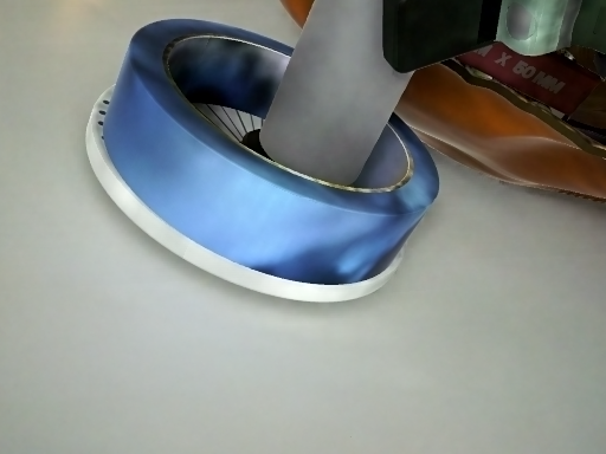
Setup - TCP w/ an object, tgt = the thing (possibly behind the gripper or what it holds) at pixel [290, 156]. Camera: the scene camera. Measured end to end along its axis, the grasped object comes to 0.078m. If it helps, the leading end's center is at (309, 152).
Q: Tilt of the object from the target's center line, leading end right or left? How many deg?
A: right, 3°
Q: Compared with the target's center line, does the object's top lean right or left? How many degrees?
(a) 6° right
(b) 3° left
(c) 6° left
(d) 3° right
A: b
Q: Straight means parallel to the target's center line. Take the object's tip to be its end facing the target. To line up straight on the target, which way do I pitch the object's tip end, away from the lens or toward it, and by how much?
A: Toward the lens, 4°
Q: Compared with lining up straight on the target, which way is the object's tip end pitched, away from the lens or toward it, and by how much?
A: Away from the lens, 4°
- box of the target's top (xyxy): [243, 126, 335, 187]
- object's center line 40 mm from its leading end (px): (368, 28)
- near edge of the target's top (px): (279, 176)
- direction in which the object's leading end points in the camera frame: [-0.37, 0.74, 0.56]
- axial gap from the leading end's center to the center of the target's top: 3.9 mm
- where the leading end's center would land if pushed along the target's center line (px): (304, 163)
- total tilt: 4°
